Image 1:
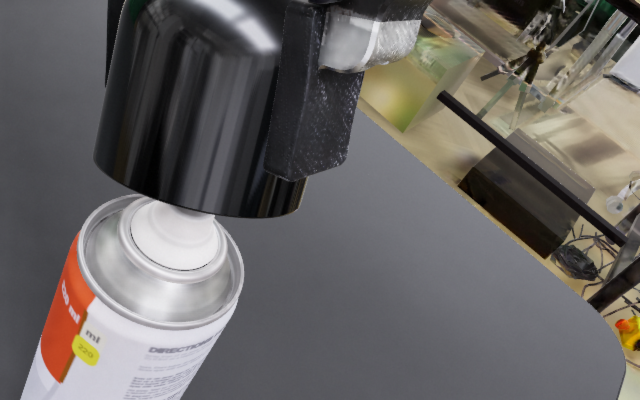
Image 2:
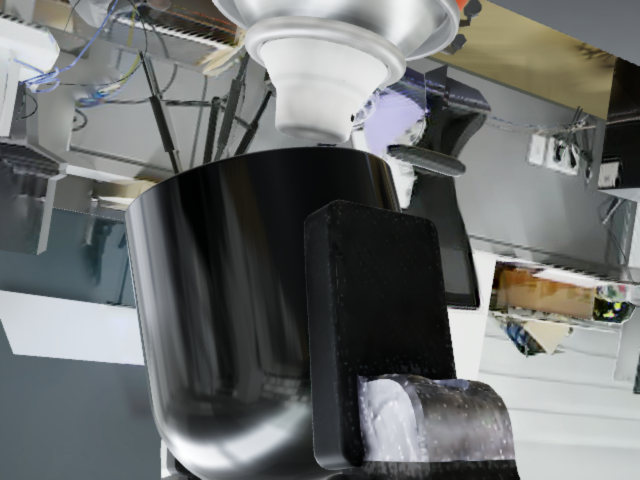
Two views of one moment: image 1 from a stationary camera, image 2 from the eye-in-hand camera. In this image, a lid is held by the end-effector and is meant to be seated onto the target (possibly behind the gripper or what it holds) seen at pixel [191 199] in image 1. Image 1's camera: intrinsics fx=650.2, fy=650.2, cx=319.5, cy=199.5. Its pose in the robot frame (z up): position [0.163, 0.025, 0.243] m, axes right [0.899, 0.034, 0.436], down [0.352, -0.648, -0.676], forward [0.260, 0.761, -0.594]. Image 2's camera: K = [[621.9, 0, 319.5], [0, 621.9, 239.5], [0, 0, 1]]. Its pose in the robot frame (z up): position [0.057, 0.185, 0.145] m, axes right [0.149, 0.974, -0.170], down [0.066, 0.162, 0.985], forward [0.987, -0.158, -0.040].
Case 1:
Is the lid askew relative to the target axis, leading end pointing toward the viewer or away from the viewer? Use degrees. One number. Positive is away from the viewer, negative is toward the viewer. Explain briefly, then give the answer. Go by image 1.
If it were straight, the lid would be seen about 50° from end-on
It's seen about 73° from end-on
Its back end leans 73 - 50 = 23° away from the viewer, so its leading end points toward the viewer
So: -23
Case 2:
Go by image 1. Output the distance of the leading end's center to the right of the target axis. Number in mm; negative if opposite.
-0.5
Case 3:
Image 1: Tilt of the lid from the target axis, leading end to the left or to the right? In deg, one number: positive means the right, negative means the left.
11
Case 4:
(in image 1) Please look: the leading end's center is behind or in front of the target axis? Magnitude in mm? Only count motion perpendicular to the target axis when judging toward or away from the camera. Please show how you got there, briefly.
Image 1: leading end at [200, 176], target at [191, 199]
Image 2: leading end at [261, 203], target at [311, 135]
Let g be the gap along the axis, d the offset away from image 1's camera, and s the offset to the right in image 1
s ≈ -0.5 mm
In image 1 it looks 6.3 mm out along the axis: 0.74 g + 0.67 d = 6.3
In image 2 it looks -7.4 mm across the axis (right is positive): 1.0 d + 0.09 s = -7.4
Solving: g = 15.2 mm, d = -7.4 mm
So: In front, 7.4 mm
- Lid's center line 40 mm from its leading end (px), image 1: [239, 19]
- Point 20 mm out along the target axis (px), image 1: [216, 147]
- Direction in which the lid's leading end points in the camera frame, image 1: [-0.28, 0.92, 0.28]
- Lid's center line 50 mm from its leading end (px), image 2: [312, 464]
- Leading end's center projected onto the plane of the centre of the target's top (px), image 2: [274, 129]
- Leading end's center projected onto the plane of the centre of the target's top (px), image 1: [182, 215]
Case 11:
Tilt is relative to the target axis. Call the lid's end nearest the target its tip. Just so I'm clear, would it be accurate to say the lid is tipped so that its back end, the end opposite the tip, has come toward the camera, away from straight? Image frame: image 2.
Yes
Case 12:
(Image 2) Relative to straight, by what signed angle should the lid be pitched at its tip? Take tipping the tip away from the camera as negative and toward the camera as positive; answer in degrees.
+14°
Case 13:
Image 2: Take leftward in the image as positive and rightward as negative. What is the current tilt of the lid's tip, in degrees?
20°
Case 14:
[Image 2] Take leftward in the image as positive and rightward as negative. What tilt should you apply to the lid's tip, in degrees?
-20°
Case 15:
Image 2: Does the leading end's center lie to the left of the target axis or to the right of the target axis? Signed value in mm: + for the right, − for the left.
-7.4
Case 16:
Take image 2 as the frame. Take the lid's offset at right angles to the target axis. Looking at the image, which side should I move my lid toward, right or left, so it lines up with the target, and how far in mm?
Right, 7.4 mm
